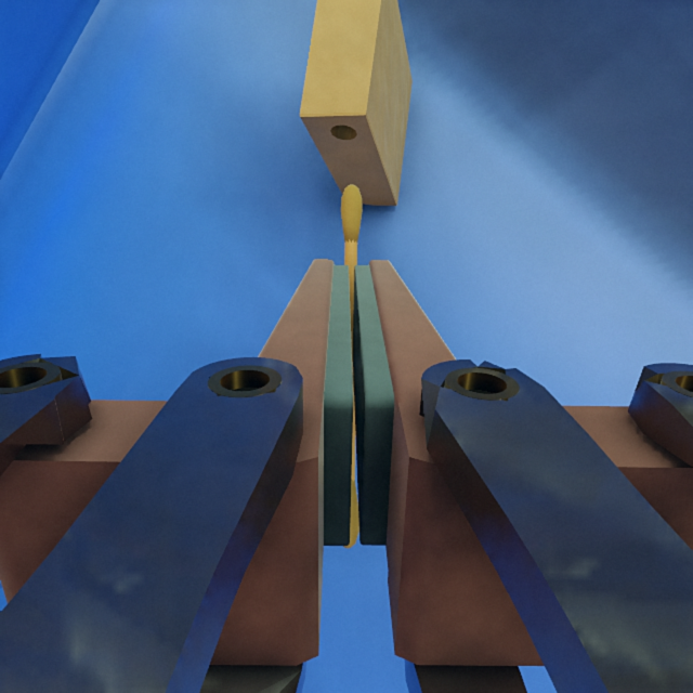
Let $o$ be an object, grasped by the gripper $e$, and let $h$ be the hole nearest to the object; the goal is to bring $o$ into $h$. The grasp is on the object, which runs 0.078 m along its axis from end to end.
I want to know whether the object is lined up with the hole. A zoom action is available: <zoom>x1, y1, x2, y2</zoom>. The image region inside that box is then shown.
<zoom>220, 40, 510, 330</zoom>
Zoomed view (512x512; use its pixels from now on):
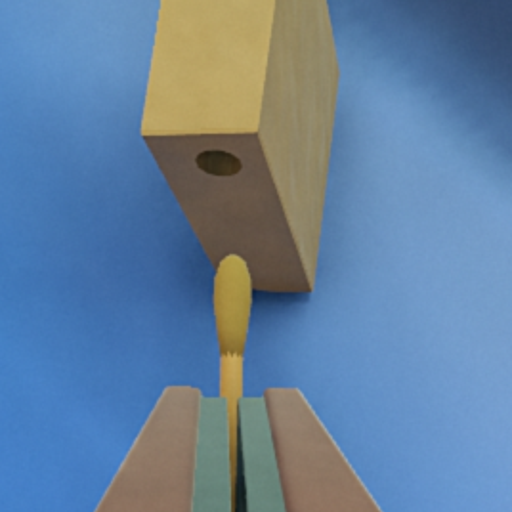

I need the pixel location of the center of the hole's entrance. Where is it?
(218, 163)

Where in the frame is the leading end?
(232, 257)

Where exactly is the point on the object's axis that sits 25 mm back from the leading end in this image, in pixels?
(230, 448)

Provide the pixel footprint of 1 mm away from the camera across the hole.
4.2

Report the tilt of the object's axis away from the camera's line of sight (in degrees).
65 degrees

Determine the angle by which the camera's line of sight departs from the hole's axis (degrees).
60 degrees

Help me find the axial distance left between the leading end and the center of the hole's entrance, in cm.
1.35 cm

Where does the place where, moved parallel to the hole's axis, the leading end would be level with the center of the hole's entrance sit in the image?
(246, 160)

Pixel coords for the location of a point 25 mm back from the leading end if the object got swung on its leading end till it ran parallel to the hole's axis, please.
(207, 446)

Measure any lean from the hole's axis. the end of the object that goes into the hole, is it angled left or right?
left

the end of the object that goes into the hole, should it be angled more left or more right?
right

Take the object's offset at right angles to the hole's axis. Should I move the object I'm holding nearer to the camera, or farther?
I should move it farther.

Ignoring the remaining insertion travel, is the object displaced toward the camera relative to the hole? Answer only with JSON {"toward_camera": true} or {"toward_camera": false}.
{"toward_camera": true}
